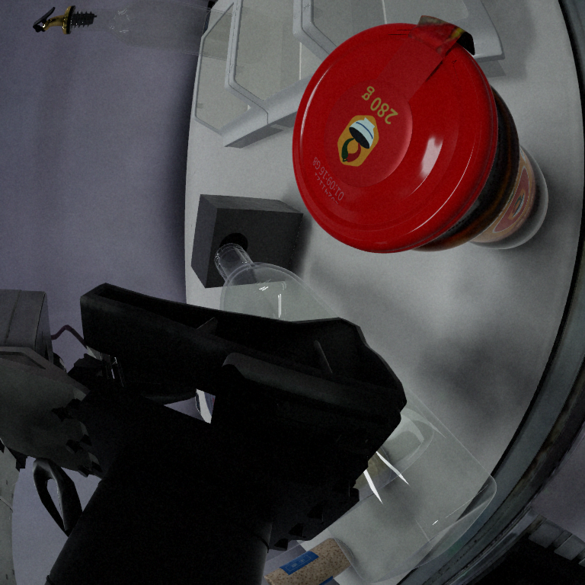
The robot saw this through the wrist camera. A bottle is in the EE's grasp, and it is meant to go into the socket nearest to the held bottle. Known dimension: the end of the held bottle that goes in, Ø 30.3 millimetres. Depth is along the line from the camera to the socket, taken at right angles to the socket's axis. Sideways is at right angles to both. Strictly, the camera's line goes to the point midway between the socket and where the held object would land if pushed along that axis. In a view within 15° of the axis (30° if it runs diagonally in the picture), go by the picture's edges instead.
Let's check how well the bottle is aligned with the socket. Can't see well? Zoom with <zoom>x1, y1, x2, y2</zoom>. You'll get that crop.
<zoom>170, 190, 310, 330</zoom>
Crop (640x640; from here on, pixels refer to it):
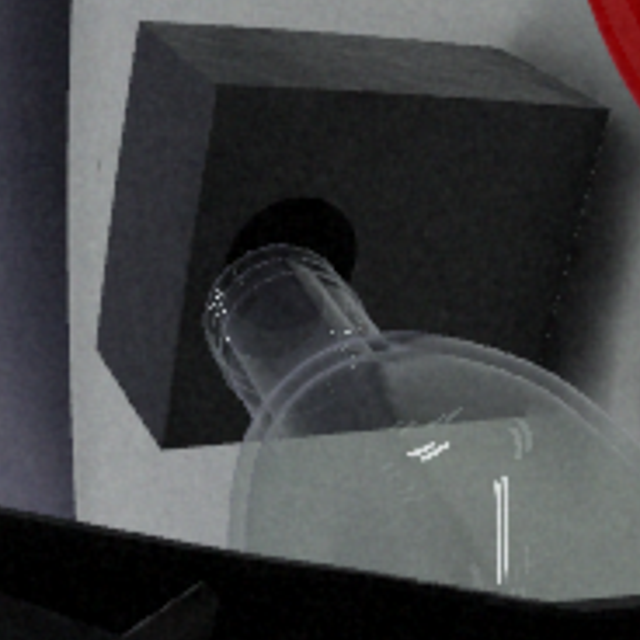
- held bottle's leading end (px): (271, 308)
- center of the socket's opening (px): (291, 264)
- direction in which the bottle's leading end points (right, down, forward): [-0.45, -0.51, 0.73]
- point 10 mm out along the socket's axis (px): (310, 284)
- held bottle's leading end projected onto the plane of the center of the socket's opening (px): (251, 286)
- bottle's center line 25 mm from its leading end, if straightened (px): (323, 365)

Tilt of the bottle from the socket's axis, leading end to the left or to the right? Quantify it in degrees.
right, 4 degrees

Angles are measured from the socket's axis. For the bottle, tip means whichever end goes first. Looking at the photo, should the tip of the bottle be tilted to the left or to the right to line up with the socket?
To the left.

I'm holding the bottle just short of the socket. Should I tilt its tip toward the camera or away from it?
Toward the camera.

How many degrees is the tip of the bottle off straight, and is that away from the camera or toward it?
6°, away from the camera

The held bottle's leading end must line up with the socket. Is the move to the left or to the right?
right
